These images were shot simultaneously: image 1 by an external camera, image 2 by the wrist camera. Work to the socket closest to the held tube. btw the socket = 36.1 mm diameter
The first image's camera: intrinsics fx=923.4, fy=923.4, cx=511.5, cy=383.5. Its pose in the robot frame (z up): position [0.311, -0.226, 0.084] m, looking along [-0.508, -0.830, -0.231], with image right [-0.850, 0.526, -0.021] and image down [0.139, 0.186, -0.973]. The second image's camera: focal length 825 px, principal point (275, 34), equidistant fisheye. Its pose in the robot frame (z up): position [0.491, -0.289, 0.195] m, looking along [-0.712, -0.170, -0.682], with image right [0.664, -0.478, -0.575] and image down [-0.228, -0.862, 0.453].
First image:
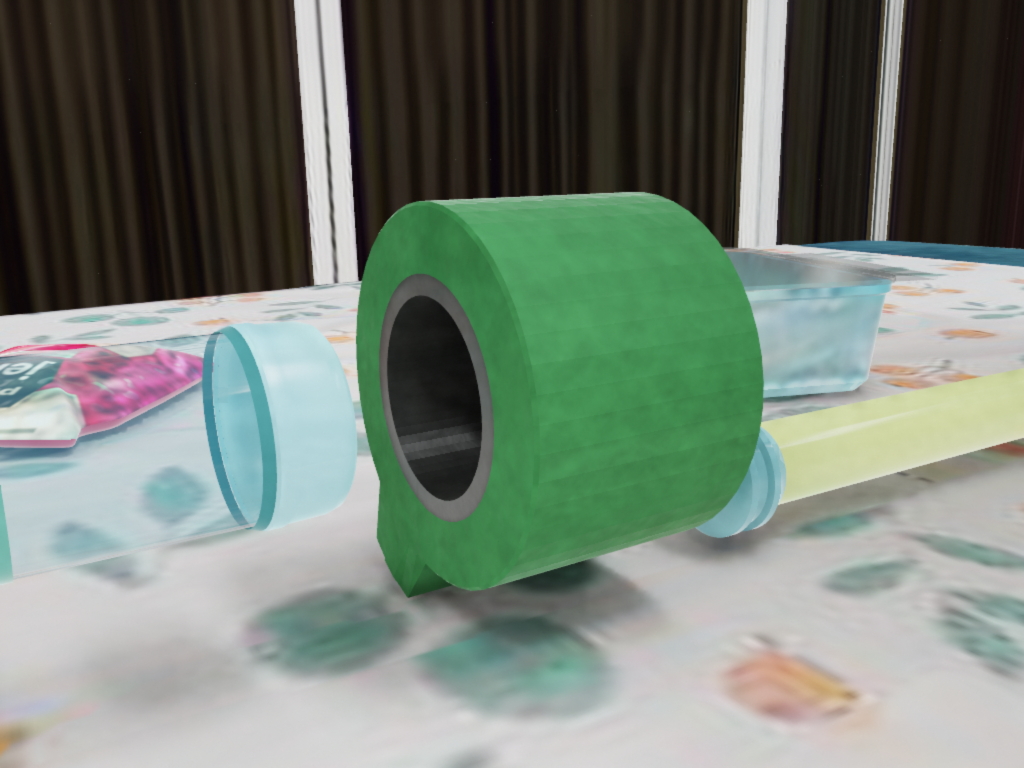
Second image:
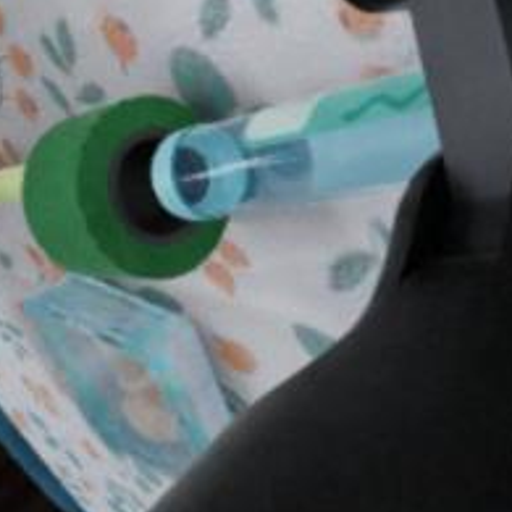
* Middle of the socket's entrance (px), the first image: (430, 398)
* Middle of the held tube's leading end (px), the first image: (322, 415)
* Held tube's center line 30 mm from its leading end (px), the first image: (124, 448)
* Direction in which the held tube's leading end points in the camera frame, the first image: [0.84, -0.14, 0.52]
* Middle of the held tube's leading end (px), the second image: (186, 175)
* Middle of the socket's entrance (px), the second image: (159, 186)
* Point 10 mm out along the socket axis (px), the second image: (175, 184)
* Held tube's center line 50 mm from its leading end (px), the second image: (284, 157)
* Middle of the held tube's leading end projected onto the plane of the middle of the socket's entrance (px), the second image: (153, 181)
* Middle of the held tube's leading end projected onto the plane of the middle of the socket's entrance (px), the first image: (437, 396)
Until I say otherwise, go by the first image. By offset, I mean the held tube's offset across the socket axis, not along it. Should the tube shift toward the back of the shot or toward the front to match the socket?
Toward the back
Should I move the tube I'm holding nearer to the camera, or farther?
I should move it farther.
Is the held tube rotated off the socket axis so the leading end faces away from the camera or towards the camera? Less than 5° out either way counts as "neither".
neither
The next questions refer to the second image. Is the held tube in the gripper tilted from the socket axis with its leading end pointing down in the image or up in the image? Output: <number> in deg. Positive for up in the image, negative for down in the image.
-0.7
